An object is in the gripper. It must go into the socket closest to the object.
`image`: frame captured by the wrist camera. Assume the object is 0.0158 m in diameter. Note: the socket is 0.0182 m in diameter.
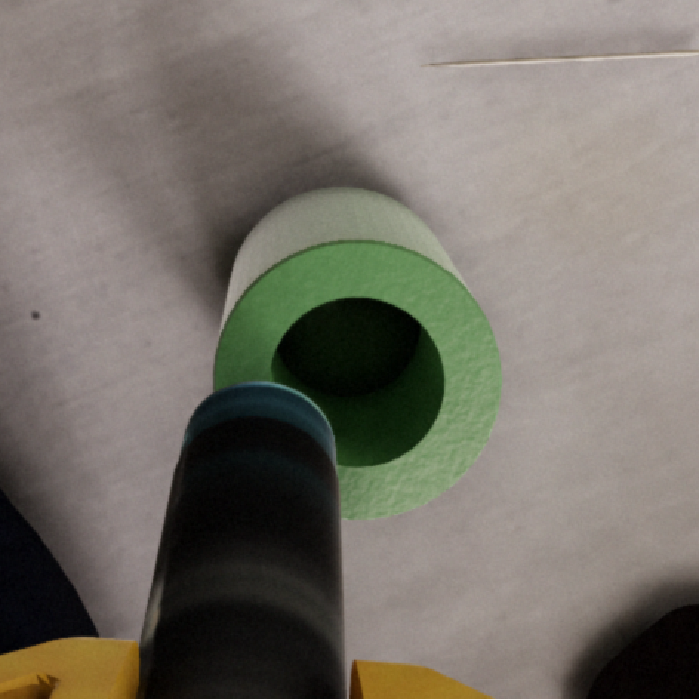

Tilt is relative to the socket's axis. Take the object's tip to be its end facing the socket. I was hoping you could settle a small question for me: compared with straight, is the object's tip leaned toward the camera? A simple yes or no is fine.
Yes
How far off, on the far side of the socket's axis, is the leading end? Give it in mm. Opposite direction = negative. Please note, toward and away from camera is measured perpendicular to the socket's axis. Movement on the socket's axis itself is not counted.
3
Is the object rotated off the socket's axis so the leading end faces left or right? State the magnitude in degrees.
2.3° right
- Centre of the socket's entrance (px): [356, 382]
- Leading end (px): [259, 446]
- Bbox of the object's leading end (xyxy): [183, 380, 335, 510]
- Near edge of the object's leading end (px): [253, 379]
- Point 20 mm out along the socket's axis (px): [368, 448]
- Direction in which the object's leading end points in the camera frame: [0.07, -0.34, 0.94]
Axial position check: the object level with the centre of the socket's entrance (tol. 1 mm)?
No
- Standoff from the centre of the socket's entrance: 9 mm
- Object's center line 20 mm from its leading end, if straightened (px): [254, 529]
